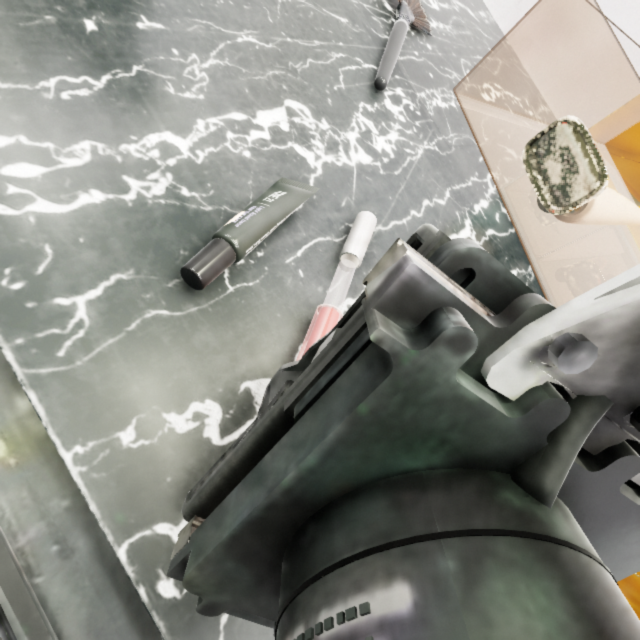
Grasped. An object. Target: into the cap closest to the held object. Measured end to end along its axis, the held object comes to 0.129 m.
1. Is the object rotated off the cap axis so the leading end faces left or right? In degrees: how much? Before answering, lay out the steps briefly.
Leading end at [347, 265]
50 mm back along its center line: [322, 332]
If it were straight, that would be at [319, 333]
The difference has a component of 2.4 px right
At about 1.92 px/mm, that's 2.4 / 1.92 = 1.2 mm
Its rear end leans asin(1.2 / 50) = 1° that way, so its leading end points left
Final answer: Left, 1 degree
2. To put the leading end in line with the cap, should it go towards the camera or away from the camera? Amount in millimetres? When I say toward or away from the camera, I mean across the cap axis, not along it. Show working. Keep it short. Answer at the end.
Leading end at [347, 265], cap at [349, 260]
Gap along the axis ≈ 6.7 mm
Pushed straight in, it lands at [350, 258]
Its miss has a component of 2.8 px towards the camera
Scale that way ≈ 1.12 px/mm
Offset = 2.8 / 1.12 = 2.5 mm
Final answer: Away, 2.5 mm
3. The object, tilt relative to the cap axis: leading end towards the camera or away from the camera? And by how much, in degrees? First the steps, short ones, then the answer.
If it were straight, the object would be seen about 49° from end-on
It's seen about 46° from end-on
Its rear end leans 49 - 46 = 3° towards the camera, so its leading end points away from the camera
Final answer: Away, 3 degrees
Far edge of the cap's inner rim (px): [347, 266]
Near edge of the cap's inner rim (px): [352, 254]
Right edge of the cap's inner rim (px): [358, 264]
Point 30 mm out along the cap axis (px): [334, 297]
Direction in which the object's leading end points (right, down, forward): [0.30, -0.77, 0.57]
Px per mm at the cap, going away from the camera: 1.1
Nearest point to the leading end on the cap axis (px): [346, 268]
